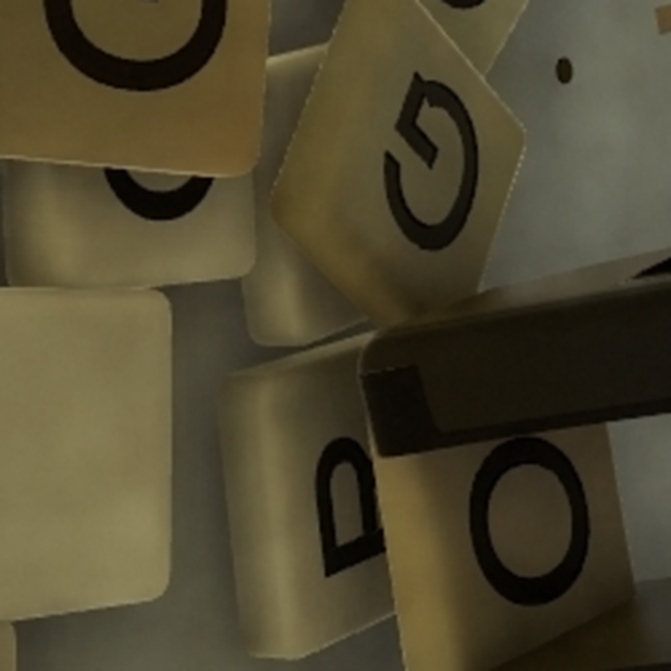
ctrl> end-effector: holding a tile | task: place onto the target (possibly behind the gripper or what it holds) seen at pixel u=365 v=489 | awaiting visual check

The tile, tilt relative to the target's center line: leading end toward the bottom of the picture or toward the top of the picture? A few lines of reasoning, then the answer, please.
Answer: Leading end at [481, 522]
10 mm back along its center line: [594, 511]
If it were straight, that would be at [611, 528]
The difference has a component of 16.4 px toward the top of the picture
At about 15.87 px/mm, that's 16.4 / 15.87 = 1.0 mm
Its back end leans asin(1.0 / 10) = 6° that way, so its leading end points toward the bottom of the picture
Final answer: down
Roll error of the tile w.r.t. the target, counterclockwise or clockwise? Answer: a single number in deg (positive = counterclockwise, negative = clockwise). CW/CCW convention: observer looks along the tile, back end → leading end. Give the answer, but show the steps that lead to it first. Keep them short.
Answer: Across its leading end, its midline runs from [459, 381] to [504, 664]
Matched to the target, that would run from [452, 383] to [512, 662]
So it's rolled about 4° clockwise
Final answer: -4
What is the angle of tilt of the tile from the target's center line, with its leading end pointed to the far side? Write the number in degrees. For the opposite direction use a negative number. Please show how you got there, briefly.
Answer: Leading end at [481, 522]
10 mm back along its center line: [594, 511]
If it were straight, that would be at [611, 528]
The difference has a component of 14.9 px to the near side
At about 8.05 px/mm, that's 14.9 / 8.05 = 1.9 mm
Its back end leans asin(1.9 / 10) = 11° that way, so its leading end points to the far side
Final answer: +11
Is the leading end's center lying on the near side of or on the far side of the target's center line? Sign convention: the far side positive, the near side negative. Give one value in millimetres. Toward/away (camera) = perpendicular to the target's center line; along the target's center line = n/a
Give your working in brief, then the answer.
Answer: Leading end at [481, 522], target at [365, 489]
Gap along the axis ≈ 8.1 mm
Pushed straight on, it lands at [383, 518]
Its miss has a component of 19.4 px to the far side
Scale that way ≈ 8.71 px/mm
Offset = 19.4 / 8.71 = 2.2 mm
Final answer: +2.2
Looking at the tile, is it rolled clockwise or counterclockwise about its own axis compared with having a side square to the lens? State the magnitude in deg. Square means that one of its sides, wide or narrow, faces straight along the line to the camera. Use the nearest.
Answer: counterclockwise, 5 degrees
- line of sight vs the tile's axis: 46 degrees
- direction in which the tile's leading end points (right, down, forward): [-0.73, 0.19, 0.66]
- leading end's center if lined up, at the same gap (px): [464, 493]
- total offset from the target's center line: 2.9 mm
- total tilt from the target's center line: 12 degrees
